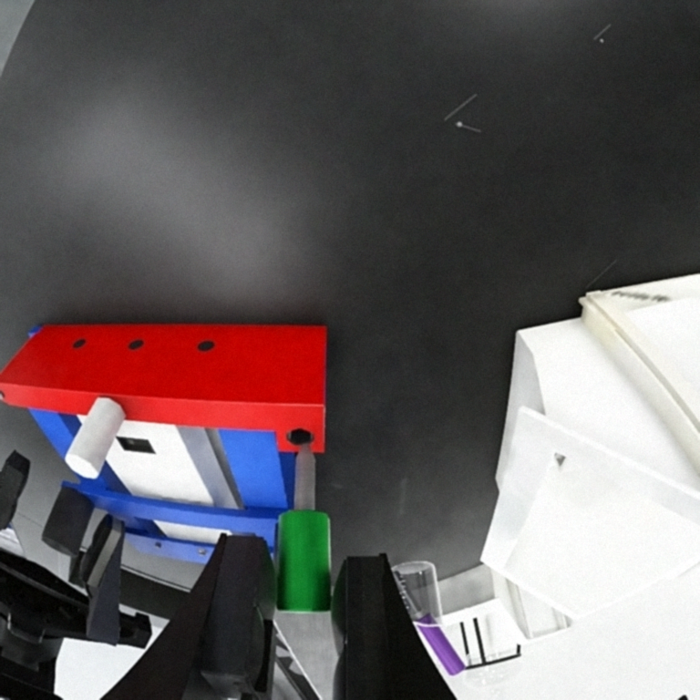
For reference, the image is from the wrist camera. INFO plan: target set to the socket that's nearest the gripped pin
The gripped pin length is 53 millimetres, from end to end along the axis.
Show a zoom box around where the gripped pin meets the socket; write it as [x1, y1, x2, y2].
[230, 420, 360, 550]
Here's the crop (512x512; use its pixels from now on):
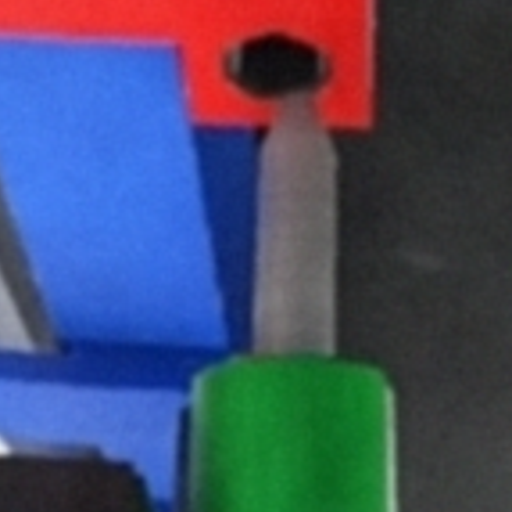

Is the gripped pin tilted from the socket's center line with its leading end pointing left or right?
Left

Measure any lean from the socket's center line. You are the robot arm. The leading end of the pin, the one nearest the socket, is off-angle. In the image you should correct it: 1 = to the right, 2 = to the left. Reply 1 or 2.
1

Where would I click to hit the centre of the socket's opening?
(276, 70)

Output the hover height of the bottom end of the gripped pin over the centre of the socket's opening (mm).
3

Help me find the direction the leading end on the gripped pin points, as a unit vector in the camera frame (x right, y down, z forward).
[-0.04, -0.72, 0.69]

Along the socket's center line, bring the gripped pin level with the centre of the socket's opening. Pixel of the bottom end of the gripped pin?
(300, 71)

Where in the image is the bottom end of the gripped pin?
(299, 100)

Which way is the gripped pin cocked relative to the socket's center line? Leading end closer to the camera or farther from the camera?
Closer

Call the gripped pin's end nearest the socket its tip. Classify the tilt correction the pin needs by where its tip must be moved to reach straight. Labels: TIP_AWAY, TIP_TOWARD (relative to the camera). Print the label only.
TIP_AWAY

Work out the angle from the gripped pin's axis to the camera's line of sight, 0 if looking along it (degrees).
62
